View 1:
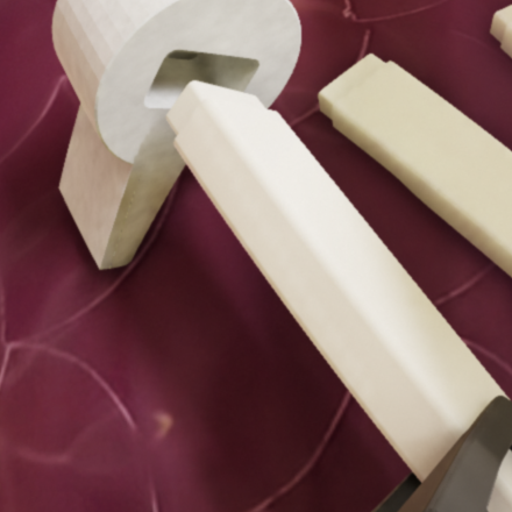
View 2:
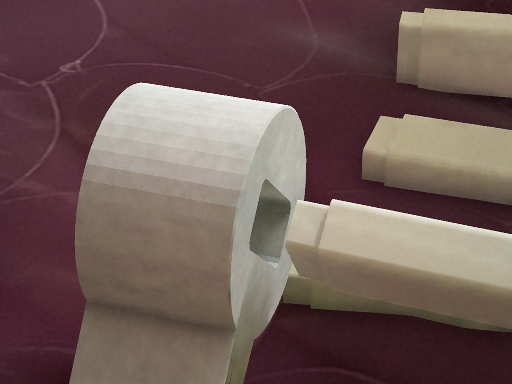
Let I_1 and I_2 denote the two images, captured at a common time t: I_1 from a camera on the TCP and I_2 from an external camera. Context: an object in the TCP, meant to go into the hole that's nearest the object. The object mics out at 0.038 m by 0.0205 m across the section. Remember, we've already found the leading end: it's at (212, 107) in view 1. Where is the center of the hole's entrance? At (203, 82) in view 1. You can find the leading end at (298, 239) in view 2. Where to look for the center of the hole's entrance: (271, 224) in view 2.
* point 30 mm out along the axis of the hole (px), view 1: (244, 138)
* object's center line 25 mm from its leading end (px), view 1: (249, 156)
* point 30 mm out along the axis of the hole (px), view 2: (359, 241)
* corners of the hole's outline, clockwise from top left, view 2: (263, 176), (292, 203), (277, 269), (247, 248)
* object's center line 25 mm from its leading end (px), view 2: (373, 254)
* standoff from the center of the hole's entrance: 10.2 mm
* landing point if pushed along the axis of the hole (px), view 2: (269, 233)
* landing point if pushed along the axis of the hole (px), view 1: (199, 89)
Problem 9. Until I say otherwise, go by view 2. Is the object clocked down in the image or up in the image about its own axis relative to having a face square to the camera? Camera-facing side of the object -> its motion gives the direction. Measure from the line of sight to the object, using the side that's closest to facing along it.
up
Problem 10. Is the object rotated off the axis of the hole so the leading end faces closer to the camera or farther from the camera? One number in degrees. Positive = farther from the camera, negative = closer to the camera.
-2
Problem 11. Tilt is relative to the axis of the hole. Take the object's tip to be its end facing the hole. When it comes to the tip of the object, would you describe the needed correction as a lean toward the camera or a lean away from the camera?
Away
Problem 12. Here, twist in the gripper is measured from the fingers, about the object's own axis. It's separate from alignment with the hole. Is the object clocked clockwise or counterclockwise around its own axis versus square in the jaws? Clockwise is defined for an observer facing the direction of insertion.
clockwise
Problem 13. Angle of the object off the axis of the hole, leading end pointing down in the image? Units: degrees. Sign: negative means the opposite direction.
-1
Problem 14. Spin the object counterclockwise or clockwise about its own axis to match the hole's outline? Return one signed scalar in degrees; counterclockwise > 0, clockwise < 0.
9
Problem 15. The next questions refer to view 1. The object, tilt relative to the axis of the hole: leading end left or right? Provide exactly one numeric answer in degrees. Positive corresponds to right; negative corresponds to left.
0
